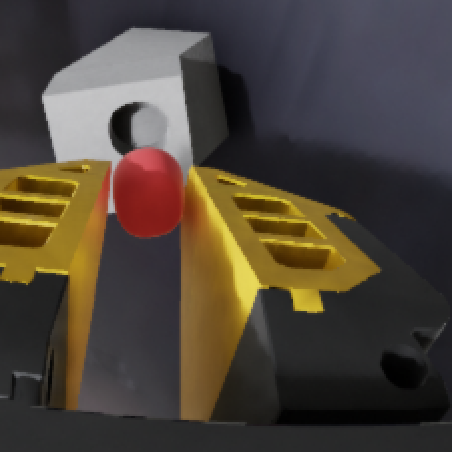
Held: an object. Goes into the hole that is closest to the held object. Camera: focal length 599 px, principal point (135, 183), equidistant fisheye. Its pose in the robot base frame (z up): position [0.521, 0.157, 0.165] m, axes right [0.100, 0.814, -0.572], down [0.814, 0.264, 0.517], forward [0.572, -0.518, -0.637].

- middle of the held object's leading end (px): (148, 180)
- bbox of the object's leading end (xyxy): [113, 147, 183, 211]
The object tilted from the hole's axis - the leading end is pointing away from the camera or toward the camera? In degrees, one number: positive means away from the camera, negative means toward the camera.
2
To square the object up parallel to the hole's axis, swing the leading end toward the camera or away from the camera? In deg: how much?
toward, 2°
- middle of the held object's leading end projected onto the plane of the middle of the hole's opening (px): (149, 129)
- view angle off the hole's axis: 20°
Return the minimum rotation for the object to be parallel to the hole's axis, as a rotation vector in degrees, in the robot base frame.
[1, 2, -1]
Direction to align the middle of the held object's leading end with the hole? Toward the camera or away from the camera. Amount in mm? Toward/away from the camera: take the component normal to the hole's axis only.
away, 0.5 mm
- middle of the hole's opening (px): (138, 131)
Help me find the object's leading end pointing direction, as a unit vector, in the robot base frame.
[0.21, -0.57, -0.79]
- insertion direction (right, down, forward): [0.03, -0.42, 0.91]
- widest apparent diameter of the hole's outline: 63 px
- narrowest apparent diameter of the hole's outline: 58 px
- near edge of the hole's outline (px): (140, 100)
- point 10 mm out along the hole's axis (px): (138, 143)
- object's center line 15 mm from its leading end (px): (149, 208)
